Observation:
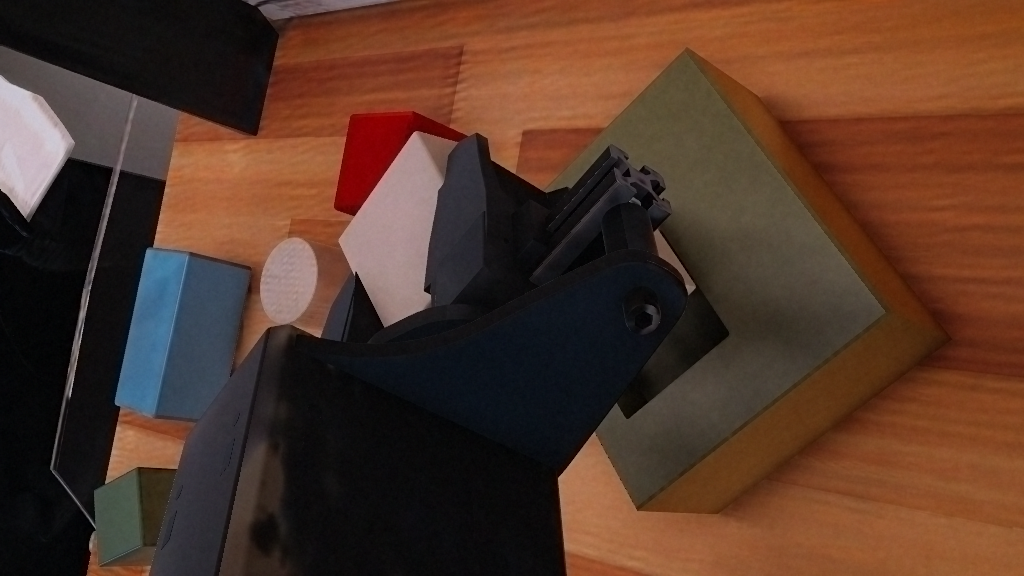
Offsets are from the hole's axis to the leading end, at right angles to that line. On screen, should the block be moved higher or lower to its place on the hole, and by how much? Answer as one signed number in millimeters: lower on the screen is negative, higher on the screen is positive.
-8 mm
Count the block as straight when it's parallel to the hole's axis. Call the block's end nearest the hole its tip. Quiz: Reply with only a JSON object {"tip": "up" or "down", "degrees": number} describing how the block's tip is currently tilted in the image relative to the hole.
{"tip": "up", "degrees": 5.7}
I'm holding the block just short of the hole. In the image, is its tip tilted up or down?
Up
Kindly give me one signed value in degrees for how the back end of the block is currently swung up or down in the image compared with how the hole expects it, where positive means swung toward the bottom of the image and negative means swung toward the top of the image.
+5.7°
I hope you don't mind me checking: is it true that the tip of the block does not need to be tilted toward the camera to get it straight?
Yes
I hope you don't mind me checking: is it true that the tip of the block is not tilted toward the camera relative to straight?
No
